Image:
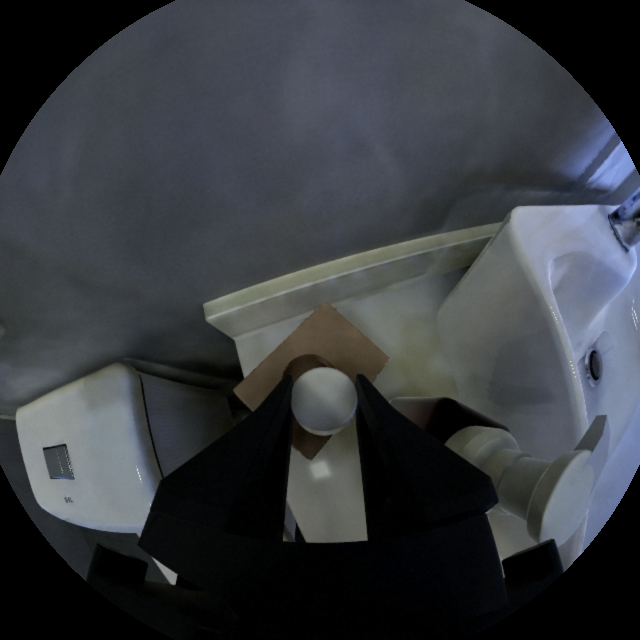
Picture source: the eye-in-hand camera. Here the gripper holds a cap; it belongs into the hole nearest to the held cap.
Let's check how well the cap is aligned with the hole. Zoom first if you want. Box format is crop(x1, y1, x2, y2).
crop(200, 310, 390, 500)
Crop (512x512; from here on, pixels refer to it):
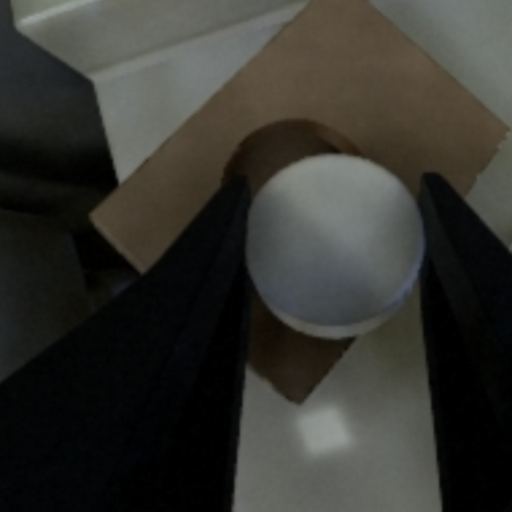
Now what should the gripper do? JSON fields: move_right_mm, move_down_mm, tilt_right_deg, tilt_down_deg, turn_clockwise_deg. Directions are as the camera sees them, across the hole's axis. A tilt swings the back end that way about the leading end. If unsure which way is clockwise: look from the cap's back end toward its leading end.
{"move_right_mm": -2.5, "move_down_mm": -14.9, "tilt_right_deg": 15, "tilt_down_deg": 9, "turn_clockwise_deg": 0}
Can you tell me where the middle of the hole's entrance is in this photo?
[300, 195]
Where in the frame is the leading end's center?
[334, 257]
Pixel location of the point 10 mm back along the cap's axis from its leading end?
[333, 243]
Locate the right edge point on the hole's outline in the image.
[377, 198]
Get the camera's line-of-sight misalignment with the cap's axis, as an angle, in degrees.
14
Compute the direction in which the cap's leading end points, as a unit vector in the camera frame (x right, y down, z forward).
[0.02, 0.57, 0.82]
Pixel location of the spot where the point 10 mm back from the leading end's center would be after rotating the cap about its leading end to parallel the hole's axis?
[349, 252]
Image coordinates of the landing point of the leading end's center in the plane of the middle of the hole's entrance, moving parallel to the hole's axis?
[312, 264]
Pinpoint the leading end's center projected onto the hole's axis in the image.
[320, 178]
